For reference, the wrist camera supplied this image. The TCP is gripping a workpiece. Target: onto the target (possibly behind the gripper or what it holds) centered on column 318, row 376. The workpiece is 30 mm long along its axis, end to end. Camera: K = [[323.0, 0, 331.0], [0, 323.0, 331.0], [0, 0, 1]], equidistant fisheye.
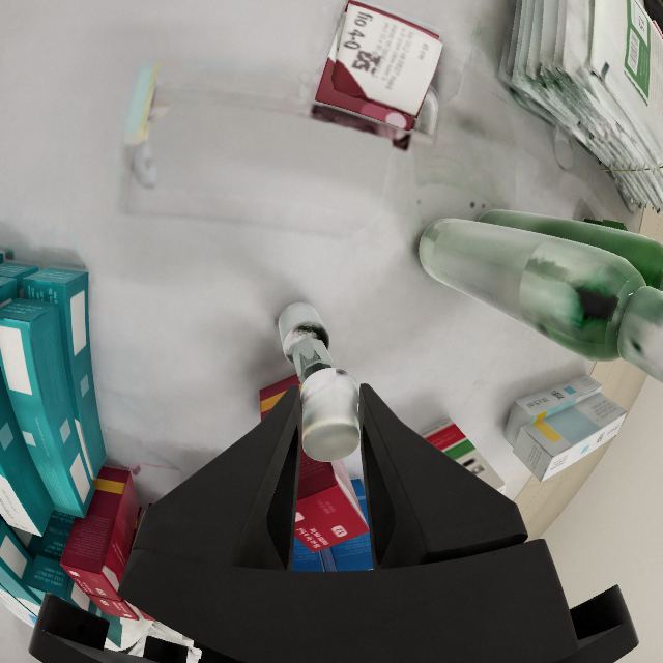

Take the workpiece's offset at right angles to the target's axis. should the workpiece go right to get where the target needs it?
no

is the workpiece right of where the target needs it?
yes

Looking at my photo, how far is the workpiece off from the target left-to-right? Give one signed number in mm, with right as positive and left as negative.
+2 mm

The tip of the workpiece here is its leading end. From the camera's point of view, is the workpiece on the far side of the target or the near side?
The near side

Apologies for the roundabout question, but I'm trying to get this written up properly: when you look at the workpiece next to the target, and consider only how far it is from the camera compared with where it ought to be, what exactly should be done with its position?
Move it farther from the camera

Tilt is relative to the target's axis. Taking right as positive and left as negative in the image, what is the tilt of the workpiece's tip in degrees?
11°
